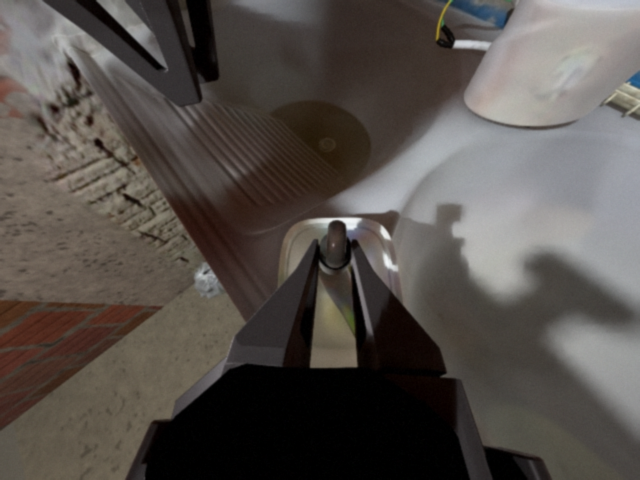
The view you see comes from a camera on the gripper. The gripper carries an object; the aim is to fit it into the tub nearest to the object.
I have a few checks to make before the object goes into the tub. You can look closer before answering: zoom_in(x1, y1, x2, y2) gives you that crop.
zoom_in(200, 140, 510, 450)
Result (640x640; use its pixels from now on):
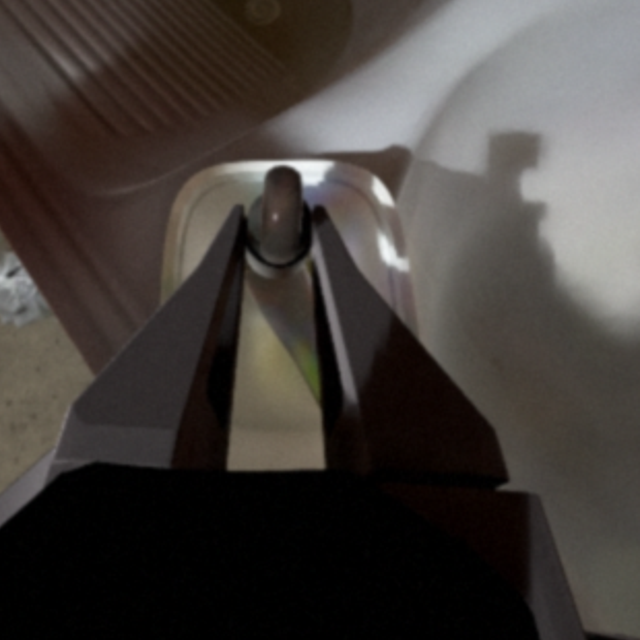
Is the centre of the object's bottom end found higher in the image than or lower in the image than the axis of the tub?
higher
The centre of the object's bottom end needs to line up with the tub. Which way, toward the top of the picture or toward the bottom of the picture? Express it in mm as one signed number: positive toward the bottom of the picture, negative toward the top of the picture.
21.2
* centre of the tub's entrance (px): (286, 307)
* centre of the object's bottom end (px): (276, 247)
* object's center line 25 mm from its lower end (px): (279, 228)
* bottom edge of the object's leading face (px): (277, 280)
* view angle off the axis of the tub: 7 degrees
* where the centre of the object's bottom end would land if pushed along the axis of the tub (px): (276, 249)
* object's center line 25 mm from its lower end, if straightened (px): (279, 227)
